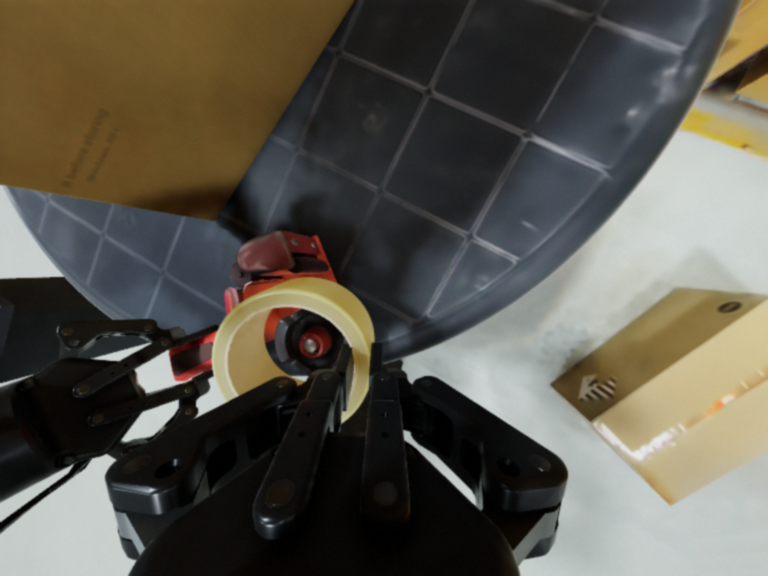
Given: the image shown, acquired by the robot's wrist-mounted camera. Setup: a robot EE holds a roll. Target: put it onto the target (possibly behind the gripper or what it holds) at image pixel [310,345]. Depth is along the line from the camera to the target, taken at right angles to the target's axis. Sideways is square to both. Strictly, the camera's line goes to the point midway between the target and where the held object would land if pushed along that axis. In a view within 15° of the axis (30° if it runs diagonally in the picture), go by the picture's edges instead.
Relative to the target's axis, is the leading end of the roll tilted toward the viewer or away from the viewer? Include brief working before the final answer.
Leading end at [312, 338]
30 mm back along its center line: [301, 354]
If it were straight, that would be at [292, 350]
The difference has a component of 4.3 px toward the viewer
At about 1.32 px/mm, that's 4.3 / 1.32 = 3.3 mm
Its rear end leans asin(3.3 / 30) = 6° that way, so its leading end points away from the viewer
=> Away
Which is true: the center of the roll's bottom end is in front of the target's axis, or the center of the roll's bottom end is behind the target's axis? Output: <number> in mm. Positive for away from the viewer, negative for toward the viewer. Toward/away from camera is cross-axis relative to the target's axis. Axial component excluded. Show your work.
Leading end at [312, 338], target at [310, 345]
Gap along the axis ≈ 10.3 mm
Pushed straight on, it lands at [318, 334]
Its miss has a component of 12.0 px toward the viewer
Scale that way ≈ 1.09 px/mm
Offset = 12.0 / 1.09 = 11.0 mm
=> -11.0
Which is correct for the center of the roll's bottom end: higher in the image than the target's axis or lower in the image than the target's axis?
Higher
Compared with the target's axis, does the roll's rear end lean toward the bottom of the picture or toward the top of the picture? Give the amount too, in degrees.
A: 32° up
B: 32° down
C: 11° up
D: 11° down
D
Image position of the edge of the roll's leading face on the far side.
[264, 369]
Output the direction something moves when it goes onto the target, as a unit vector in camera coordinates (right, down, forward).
[0.19, -0.08, 0.98]
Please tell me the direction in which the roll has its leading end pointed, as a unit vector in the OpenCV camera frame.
[-0.01, -0.19, 0.98]
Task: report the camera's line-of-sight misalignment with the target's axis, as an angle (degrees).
31°
